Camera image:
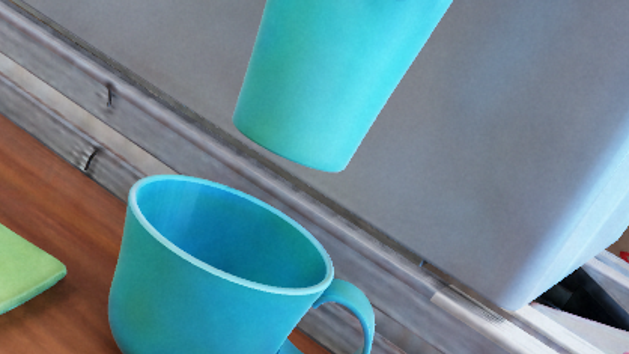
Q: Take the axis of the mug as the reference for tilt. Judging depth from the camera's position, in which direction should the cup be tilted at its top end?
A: Toward the camera's position

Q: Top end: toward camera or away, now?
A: away

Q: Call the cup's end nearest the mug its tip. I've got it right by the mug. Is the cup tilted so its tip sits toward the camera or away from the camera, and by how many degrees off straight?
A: Tip toward the camera, 3°

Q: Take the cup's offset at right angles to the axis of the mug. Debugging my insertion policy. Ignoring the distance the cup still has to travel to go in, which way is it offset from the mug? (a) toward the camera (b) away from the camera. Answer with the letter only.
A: a

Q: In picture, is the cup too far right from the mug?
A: Yes
